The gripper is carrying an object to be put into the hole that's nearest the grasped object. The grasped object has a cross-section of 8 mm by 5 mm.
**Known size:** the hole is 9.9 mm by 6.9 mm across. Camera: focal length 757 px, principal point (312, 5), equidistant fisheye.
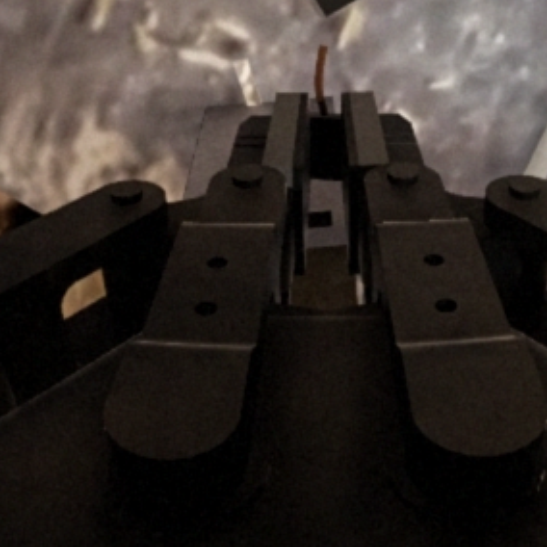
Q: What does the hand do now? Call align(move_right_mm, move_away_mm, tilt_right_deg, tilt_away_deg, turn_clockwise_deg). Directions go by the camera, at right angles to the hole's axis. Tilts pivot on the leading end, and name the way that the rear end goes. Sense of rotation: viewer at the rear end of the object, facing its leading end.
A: align(-4.3, 0.2, -4, -10, -14)
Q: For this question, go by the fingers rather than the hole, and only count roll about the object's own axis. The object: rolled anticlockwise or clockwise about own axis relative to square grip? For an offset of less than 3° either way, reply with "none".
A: Clockwise
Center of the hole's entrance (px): (310, 220)
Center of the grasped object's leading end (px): (325, 177)
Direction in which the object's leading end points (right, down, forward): [0.02, 1.00, 0.09]
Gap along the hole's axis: 10.8 mm
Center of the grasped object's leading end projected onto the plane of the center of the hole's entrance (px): (329, 218)
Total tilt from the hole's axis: 11°
